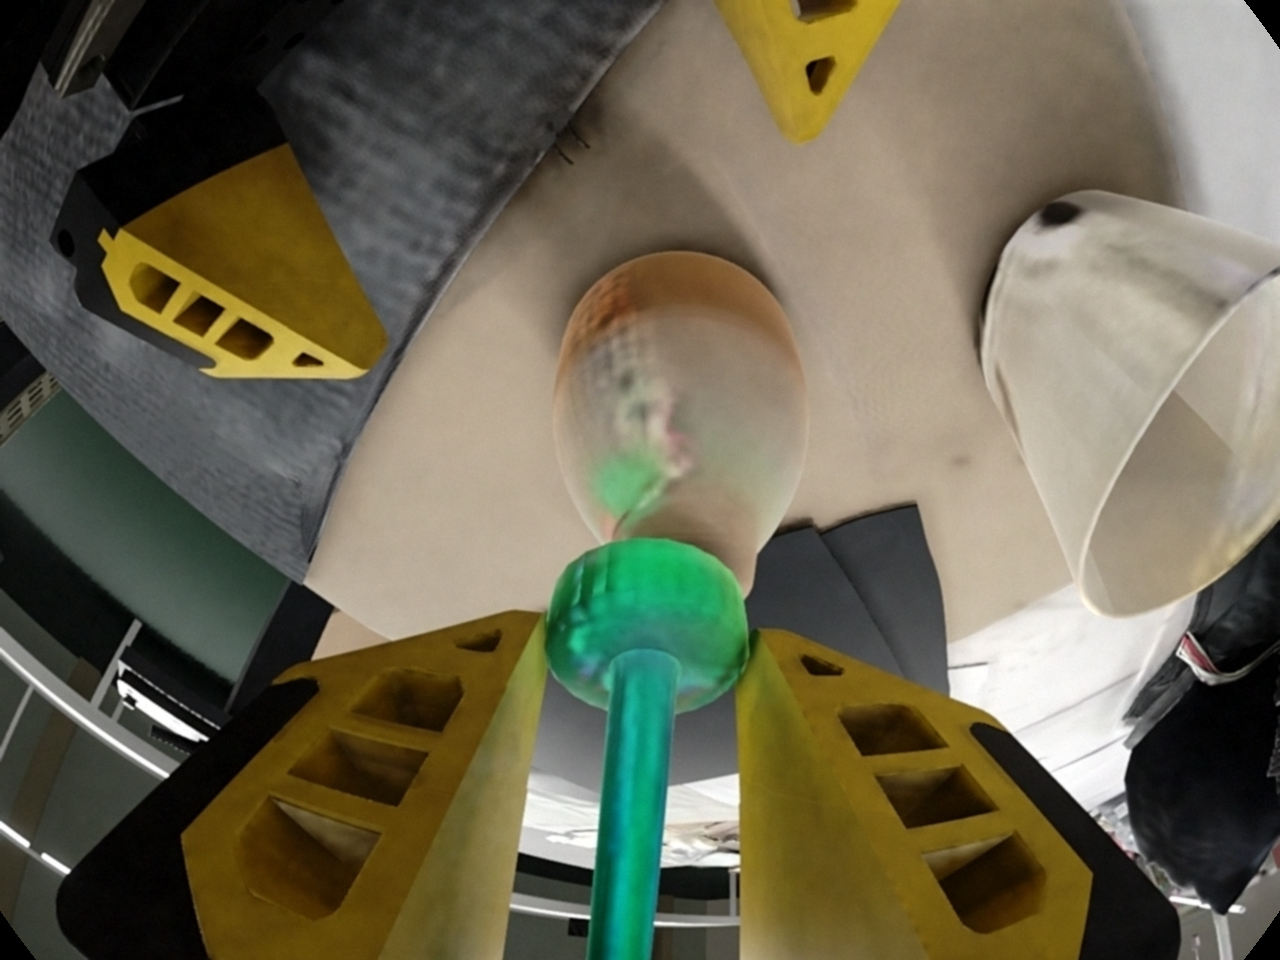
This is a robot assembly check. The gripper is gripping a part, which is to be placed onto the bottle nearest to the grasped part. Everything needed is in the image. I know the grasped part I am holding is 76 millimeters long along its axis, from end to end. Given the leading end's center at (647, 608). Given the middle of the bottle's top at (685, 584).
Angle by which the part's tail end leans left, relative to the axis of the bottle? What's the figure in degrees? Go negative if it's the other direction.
-1

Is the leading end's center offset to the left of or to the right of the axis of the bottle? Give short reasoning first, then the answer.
Leading end at (647, 608), bottle at (685, 584)
Gap along the axis ≈ 6.9 mm
Pushed straight on, it lands at (649, 576)
Its miss has a component of 36.9 px left
Scale that way ≈ 5.68 px/mm
Offset = 36.9 / 5.68 = 6.5 mm
Final answer: left

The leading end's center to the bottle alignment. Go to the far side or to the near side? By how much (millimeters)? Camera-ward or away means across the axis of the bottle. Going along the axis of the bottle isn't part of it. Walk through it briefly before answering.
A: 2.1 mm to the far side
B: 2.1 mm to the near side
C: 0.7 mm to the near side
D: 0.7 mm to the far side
Leading end at (647, 608), bottle at (685, 584)
Gap along the axis ≈ 6.9 mm
Pushed straight on, it lands at (649, 576)
Its miss has a component of 7.5 px to the near side
Scale that way ≈ 3.52 px/mm
Offset = 7.5 / 3.52 = 2.1 mm
Final answer: A

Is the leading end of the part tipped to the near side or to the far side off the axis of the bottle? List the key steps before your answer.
If it were straight, the part would be seen about 55° from end-on
It's seen about 47° from end-on
Its tail end leans 55 - 47 = 8° to the near side, so its leading end points to the far side
Final answer: far side
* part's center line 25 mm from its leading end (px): (642, 740)
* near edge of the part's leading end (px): (646, 534)
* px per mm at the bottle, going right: 5.6
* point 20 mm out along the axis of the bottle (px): (686, 684)
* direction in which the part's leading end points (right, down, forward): [0.04, -0.55, 0.83]
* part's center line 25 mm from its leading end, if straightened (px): (640, 749)
